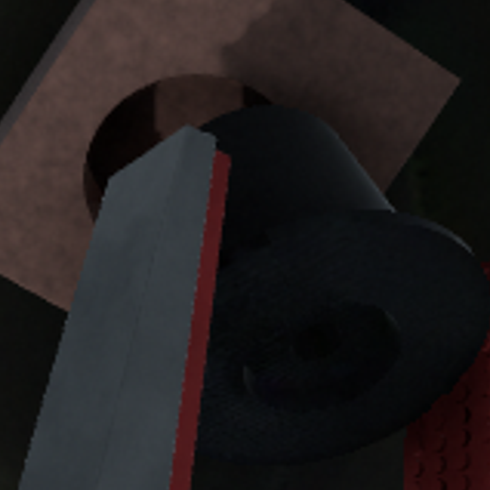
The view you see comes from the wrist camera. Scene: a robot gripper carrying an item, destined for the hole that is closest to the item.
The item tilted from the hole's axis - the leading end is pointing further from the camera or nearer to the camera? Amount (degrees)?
15 degrees nearer
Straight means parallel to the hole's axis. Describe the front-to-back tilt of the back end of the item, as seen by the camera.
Leaning away from the camera
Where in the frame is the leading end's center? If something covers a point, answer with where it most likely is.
(255, 187)
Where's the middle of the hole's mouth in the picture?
(194, 180)
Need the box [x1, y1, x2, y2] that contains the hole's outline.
[83, 74, 303, 278]
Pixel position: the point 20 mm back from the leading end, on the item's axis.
(282, 256)
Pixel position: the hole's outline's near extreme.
(154, 81)
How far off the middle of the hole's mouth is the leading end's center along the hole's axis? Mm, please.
7.0 mm
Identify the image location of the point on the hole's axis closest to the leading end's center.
(199, 194)
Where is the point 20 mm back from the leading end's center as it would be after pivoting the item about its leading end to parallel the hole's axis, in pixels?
(277, 230)
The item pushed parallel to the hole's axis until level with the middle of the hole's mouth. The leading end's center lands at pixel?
(249, 174)
